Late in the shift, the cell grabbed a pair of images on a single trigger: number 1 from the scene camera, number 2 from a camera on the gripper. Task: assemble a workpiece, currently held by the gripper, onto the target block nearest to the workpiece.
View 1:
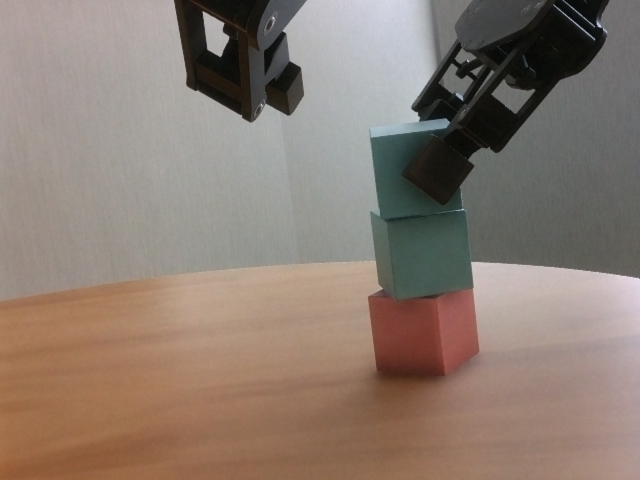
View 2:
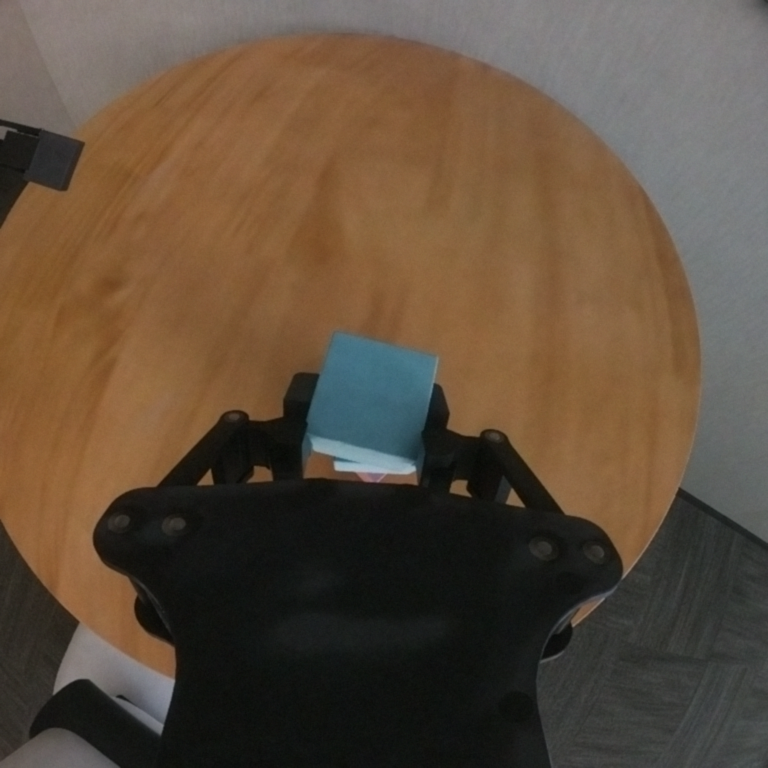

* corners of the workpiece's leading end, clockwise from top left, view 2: x=337, y=367, x=421, y=388, x=402, y=473, x=313, y=450
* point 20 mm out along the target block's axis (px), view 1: x=410, y=157
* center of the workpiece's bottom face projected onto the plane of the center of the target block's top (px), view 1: x=419, y=211
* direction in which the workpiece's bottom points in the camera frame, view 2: [-0.08, 0.31, 0.95]
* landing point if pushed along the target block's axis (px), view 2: x=368, y=420

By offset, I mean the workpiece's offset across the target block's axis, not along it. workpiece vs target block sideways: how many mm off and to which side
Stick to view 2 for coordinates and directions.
4.3 mm, left

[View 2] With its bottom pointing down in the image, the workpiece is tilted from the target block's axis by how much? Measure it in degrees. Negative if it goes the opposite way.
0
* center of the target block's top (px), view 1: x=416, y=210
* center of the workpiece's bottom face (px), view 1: x=418, y=207

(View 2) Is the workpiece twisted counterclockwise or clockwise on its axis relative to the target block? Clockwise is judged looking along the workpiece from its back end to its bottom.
clockwise
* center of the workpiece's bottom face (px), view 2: x=368, y=419
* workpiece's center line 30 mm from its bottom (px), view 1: x=410, y=127
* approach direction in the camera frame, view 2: [-0.11, 0.31, 0.95]

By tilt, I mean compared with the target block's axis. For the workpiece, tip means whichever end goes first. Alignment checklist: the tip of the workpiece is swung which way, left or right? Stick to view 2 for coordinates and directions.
right

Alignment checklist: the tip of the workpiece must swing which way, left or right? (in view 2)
left
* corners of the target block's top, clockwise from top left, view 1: x=368, y=210, x=443, y=199, x=466, y=209, x=386, y=221
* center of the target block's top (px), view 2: x=380, y=420
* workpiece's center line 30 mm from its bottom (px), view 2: x=373, y=392

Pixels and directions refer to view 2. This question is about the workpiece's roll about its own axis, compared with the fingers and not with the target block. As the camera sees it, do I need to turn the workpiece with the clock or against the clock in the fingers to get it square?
against

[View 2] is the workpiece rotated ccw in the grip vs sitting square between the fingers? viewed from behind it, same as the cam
no
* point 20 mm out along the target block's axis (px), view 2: x=387, y=405

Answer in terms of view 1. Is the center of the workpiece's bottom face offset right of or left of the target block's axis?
right

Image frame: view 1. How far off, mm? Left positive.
-1.1 mm
